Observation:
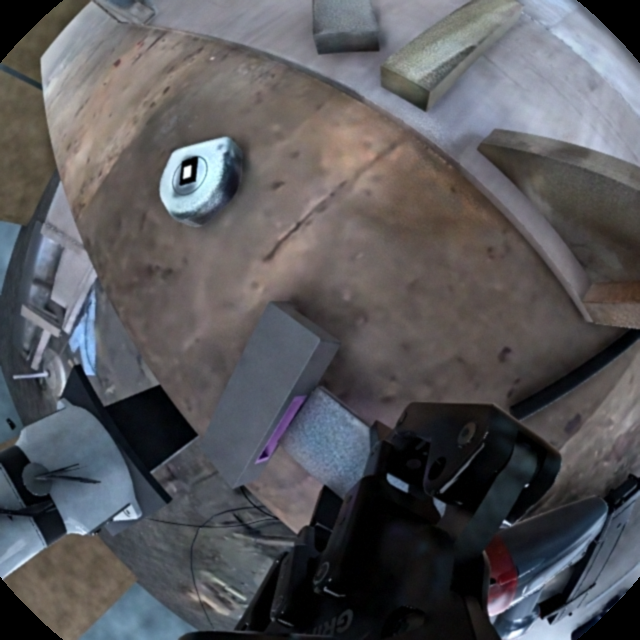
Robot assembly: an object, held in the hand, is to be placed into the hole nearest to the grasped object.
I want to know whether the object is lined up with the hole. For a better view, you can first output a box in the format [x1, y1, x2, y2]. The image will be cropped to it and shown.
[210, 320, 390, 500]
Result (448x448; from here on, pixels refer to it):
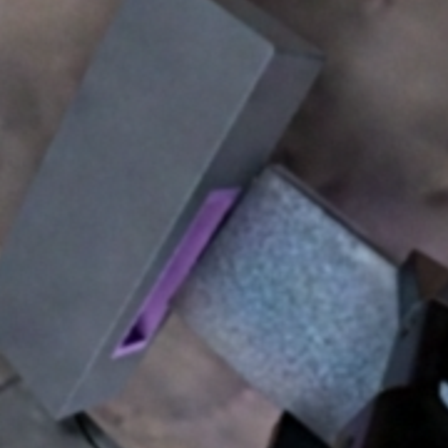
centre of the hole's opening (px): (173, 278)
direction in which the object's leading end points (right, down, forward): [-0.72, -0.49, 0.49]
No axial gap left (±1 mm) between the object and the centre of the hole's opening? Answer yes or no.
yes
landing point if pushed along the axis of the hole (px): (219, 234)
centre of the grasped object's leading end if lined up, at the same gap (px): (173, 278)
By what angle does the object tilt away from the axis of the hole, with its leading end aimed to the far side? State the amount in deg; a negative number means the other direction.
-1
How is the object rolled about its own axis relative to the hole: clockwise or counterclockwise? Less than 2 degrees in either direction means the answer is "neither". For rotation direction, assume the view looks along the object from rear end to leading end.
clockwise
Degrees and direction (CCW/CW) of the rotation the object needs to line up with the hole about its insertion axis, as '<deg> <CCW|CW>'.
5 CCW
